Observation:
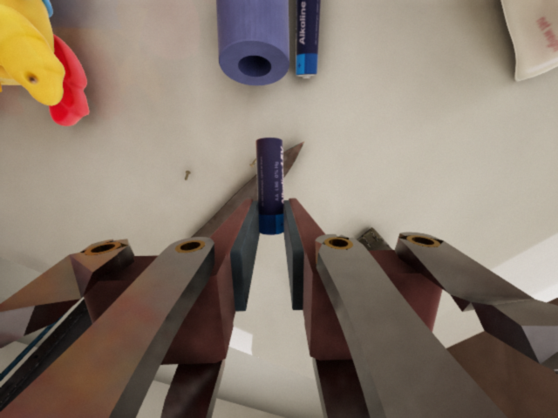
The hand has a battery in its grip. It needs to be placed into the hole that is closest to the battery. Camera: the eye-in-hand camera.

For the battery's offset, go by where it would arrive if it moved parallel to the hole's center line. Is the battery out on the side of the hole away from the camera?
Yes
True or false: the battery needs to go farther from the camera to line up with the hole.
False
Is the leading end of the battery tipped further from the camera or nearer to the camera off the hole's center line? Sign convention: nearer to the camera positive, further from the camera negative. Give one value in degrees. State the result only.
+4.3
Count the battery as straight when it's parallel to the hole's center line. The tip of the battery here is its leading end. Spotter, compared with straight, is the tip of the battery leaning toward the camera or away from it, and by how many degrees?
Toward the camera, 4.3°
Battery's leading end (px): (269, 140)
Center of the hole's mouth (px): (254, 67)
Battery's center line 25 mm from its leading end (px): (270, 188)
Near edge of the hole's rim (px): (253, 55)
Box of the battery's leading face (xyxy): [255, 137, 282, 142]
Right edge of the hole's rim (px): (271, 67)
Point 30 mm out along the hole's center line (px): (256, 128)
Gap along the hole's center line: 35 mm
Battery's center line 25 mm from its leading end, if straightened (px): (270, 188)
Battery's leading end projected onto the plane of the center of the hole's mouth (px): (267, 68)
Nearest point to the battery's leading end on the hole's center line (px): (256, 139)
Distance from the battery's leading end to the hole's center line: 6 mm
